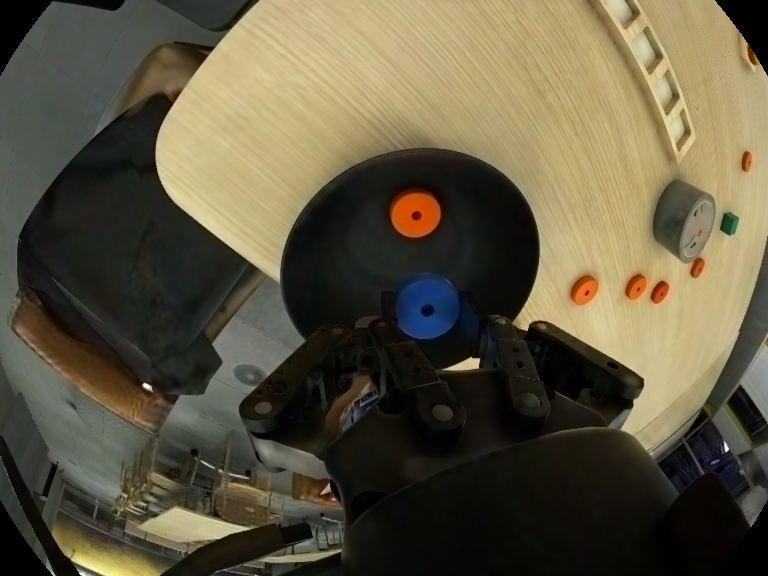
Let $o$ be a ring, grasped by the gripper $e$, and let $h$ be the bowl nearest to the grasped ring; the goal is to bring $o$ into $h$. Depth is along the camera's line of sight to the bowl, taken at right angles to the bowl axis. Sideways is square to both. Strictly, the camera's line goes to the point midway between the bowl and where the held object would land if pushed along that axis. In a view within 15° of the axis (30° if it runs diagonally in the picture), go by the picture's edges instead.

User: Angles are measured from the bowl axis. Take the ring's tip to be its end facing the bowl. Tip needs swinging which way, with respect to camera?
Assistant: Toward the camera.

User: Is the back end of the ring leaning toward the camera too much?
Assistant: Yes

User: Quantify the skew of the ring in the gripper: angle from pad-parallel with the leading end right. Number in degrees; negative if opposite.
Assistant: 0

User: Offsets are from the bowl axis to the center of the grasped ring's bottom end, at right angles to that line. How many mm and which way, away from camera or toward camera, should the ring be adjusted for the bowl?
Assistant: 1.7 mm away from the camera.

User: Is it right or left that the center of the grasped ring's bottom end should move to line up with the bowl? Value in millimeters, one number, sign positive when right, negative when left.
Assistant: 0.1

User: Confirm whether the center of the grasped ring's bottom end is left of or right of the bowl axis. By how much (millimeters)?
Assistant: 0.1 mm left

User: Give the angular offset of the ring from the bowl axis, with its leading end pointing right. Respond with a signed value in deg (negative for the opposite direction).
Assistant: 0
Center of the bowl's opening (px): (419, 288)
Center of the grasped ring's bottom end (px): (424, 302)
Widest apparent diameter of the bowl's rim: 259 px
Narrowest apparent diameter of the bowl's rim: 215 px
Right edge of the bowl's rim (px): (537, 242)
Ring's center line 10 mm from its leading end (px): (427, 310)
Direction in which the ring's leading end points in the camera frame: [-0.04, -0.37, 0.93]
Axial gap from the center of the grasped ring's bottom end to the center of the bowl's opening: 16.3 mm
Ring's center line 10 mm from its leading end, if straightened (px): (428, 313)
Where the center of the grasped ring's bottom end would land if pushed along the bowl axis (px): (418, 286)
